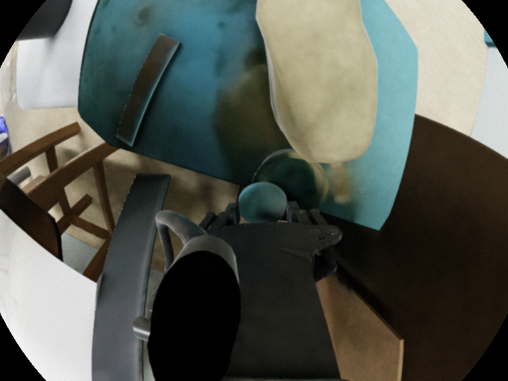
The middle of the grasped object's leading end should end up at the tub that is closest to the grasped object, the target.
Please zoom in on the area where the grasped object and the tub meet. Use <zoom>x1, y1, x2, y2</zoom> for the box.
<zoom>180, 80, 370, 270</zoom>
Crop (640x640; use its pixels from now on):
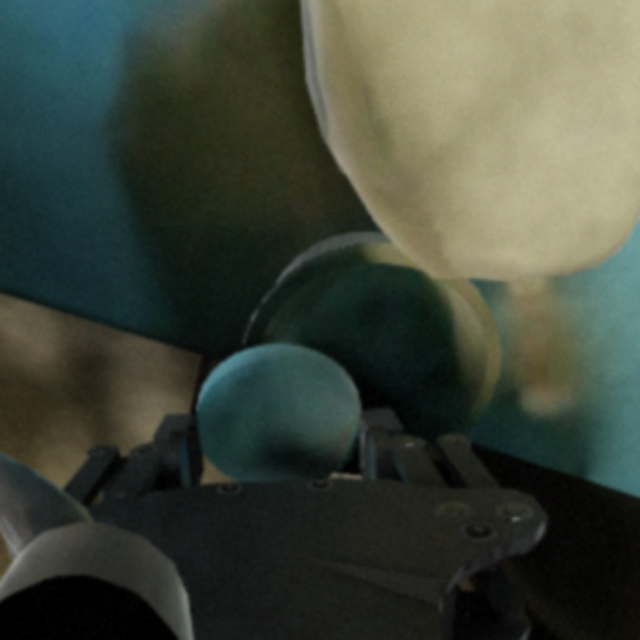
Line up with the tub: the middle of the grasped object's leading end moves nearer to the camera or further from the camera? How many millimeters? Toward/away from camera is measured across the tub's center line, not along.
nearer, 6.2 mm
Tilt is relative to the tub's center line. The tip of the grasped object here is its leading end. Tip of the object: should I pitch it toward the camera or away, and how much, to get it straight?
Away, 2.8°
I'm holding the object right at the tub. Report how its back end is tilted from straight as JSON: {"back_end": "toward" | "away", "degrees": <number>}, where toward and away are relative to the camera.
{"back_end": "away", "degrees": 2.8}
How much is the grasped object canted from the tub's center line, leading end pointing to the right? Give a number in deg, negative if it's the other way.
-0.8
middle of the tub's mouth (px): (373, 373)
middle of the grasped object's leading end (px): (279, 409)
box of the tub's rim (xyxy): [256, 263, 486, 465]
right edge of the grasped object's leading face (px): (357, 401)
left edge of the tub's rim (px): (256, 383)
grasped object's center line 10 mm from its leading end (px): (279, 432)
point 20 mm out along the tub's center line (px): (381, 415)
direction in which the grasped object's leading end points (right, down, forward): [0.03, -0.56, 0.83]
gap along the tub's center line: 4.1 mm
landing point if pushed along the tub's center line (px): (279, 400)
